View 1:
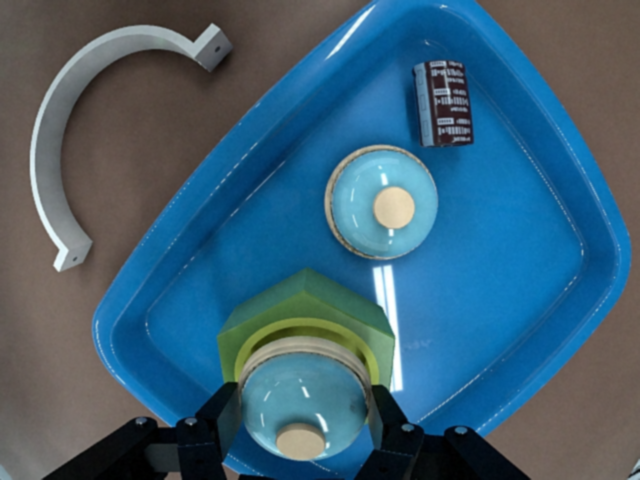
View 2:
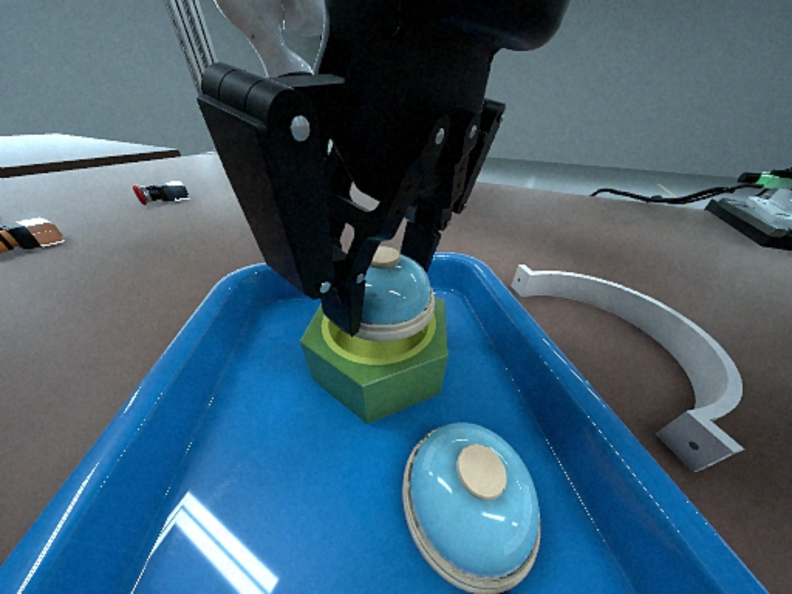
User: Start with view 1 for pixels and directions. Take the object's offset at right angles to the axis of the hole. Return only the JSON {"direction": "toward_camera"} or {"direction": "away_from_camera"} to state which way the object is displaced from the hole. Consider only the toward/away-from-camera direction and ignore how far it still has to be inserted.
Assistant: {"direction": "toward_camera"}

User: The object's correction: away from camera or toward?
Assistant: Away from the camera.
